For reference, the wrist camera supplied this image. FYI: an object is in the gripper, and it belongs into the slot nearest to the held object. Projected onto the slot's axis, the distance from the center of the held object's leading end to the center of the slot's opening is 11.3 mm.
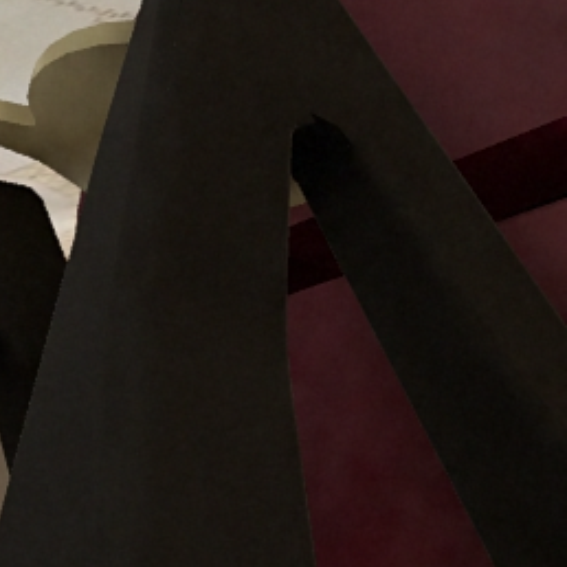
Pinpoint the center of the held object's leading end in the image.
(296, 196)

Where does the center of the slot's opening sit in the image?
(430, 207)

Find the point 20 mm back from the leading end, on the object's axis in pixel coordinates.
(124, 110)

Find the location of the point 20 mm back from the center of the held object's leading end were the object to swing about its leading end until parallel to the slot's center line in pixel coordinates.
(142, 151)

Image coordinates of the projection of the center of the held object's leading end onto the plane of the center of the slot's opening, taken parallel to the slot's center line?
(370, 218)

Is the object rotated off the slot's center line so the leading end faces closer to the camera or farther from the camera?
Closer

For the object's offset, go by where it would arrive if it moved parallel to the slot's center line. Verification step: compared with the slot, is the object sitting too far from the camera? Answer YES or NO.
YES

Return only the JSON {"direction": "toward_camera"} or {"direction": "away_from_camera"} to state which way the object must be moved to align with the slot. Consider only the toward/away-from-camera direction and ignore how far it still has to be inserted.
{"direction": "toward_camera"}

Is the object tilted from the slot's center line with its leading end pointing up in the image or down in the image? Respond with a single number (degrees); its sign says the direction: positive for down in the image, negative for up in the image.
+8

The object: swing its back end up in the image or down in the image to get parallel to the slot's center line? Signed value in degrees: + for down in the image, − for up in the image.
+8

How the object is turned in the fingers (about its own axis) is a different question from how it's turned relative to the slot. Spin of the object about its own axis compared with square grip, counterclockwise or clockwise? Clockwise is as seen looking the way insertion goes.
Clockwise

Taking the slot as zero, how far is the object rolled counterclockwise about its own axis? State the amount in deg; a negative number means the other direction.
-14
